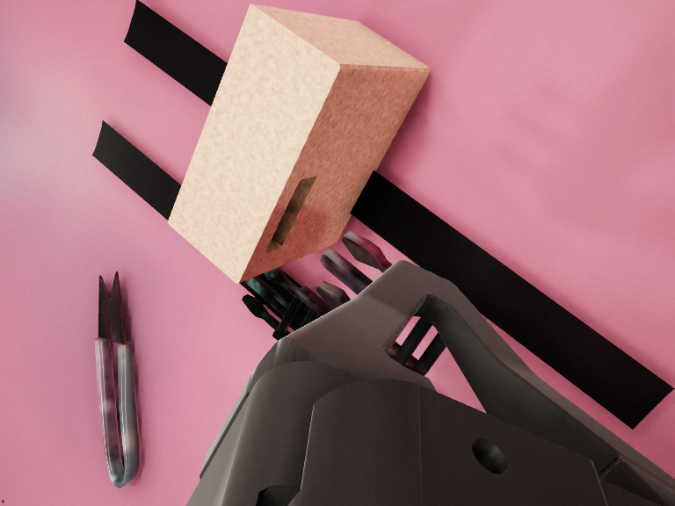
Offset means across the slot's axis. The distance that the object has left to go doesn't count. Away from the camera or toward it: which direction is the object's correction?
Away from the camera.

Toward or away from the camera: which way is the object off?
Toward the camera
